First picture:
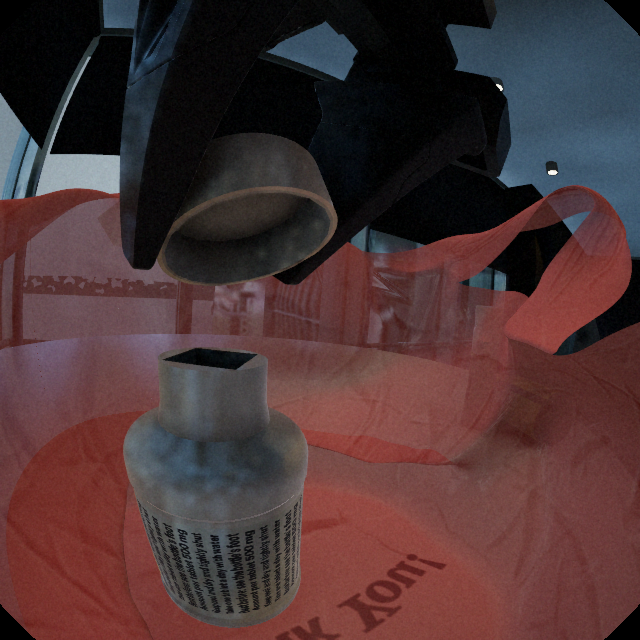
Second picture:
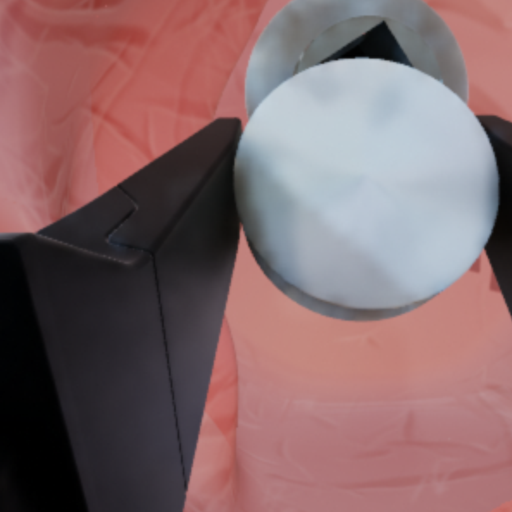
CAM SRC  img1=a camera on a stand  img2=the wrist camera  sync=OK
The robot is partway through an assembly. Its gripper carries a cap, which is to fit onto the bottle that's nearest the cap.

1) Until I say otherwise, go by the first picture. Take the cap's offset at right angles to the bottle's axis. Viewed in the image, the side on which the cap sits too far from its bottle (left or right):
Right
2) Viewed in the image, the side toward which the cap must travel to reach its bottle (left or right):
Left
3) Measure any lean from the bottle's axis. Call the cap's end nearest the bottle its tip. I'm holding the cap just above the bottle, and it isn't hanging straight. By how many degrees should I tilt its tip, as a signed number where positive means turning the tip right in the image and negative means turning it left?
-15°
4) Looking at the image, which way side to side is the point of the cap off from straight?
Right
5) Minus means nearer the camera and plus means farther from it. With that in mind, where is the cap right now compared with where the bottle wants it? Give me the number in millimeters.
-18.5 mm
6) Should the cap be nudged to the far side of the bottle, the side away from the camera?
Yes
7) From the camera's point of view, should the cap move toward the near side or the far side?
Toward the far side.
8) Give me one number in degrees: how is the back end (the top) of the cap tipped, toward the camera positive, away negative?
-21°
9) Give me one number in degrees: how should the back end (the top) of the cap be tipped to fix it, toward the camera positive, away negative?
+21°
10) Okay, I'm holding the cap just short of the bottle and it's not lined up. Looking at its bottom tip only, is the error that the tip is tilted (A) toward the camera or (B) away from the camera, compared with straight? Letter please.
A
